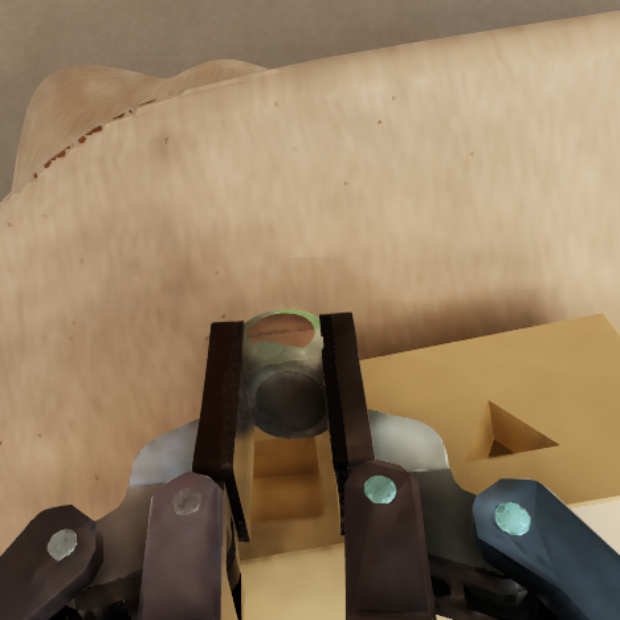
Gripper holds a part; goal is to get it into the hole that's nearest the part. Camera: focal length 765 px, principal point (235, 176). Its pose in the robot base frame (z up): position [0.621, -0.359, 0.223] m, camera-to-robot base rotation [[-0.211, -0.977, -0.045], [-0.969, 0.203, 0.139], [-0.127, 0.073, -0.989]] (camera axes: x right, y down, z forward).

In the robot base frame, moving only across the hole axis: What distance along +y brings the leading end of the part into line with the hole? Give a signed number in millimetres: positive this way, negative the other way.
9.4

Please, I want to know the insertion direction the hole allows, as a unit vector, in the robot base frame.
[-0.94, 0.00, -0.34]

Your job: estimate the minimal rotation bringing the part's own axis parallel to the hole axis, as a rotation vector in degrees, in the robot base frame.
[0, -1, 1]

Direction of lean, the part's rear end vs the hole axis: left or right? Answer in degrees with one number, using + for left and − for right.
-1.4

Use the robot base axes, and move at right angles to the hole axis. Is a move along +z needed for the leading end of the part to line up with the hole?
Yes

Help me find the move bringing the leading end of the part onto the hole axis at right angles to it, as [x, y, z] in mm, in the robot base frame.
[-1.0, 9.4, 2.7]

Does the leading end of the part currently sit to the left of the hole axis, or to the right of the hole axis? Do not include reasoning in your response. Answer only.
Right

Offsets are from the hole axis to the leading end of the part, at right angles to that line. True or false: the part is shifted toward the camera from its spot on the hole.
False

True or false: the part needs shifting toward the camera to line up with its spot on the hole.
True
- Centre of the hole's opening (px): (268, 477)
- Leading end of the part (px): (296, 409)
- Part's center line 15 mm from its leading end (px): (282, 350)
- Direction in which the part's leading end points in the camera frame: [0.22, 0.90, 0.37]
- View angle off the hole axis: 46.7 deg
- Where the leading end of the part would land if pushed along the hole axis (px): (310, 461)
